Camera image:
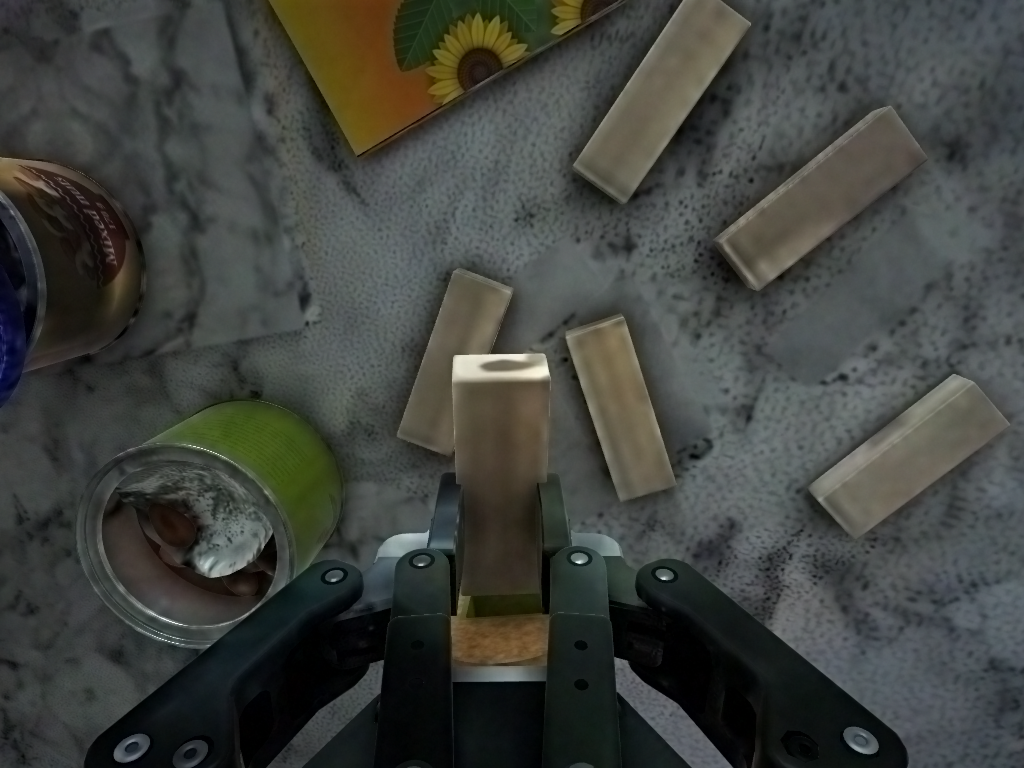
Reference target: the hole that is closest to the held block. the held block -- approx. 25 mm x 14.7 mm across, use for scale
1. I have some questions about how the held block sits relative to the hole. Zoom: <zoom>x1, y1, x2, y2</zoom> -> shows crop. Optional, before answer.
<zoom>310, 268, 810, 768</zoom>
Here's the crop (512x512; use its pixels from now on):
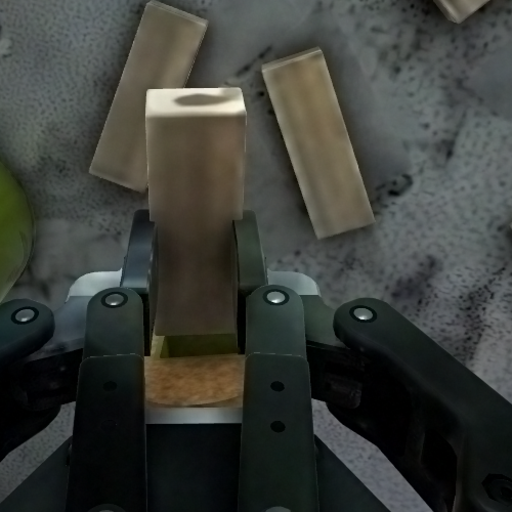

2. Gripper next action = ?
Swing the held block's back end 6° left and 16° away from the camera, pivoting on its leading end. Roll it 6° clockwise, as seen from its back end. Shift the held block 0.8 mm right and 10.1 mm away from the camera. Then push it straight in.

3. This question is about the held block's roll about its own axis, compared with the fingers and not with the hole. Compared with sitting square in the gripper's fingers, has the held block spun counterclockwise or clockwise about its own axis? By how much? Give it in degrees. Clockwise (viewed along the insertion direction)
counterclockwise, 3°

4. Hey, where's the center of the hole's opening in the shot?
(201, 342)

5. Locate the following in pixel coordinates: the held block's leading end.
(195, 317)

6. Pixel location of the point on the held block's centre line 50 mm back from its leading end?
(195, 183)

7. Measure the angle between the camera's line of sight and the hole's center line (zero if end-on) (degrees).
59°

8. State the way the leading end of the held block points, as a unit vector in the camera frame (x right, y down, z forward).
[-0.01, 0.87, 0.49]

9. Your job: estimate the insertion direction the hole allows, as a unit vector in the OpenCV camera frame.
[0.12, 0.96, 0.23]

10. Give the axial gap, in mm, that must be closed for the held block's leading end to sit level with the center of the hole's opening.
14.7 mm

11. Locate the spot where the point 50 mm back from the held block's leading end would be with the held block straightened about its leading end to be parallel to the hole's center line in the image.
(174, 162)

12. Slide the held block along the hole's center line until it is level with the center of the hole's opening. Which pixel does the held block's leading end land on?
(201, 360)
